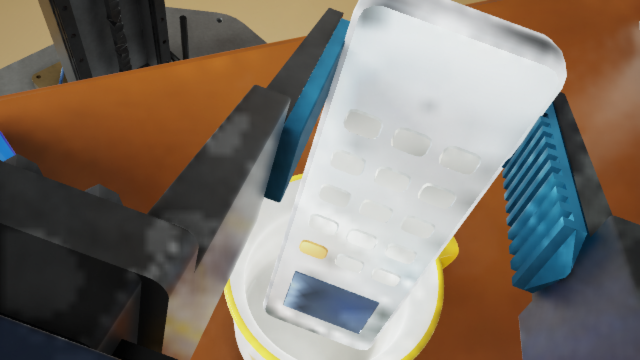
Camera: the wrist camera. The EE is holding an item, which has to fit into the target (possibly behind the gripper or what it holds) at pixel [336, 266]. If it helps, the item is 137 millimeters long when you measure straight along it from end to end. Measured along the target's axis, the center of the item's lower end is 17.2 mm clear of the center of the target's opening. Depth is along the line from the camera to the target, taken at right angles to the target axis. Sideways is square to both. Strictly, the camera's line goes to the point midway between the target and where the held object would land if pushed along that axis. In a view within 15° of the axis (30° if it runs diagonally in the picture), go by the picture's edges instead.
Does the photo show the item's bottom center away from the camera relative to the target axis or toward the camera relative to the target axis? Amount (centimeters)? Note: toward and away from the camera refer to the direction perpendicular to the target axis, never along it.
3.27 cm toward
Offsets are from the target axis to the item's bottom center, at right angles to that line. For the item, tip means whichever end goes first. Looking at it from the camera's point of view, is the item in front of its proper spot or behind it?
front
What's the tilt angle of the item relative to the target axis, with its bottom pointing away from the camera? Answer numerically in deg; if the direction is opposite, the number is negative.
-10.1
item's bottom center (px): (317, 321)
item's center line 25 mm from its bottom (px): (332, 290)
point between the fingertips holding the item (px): (431, 83)
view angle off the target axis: 24.6 deg
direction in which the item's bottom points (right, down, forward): [-0.22, 0.64, 0.73]
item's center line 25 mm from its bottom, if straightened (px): (328, 301)
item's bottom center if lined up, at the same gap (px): (344, 251)
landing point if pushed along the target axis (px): (310, 332)
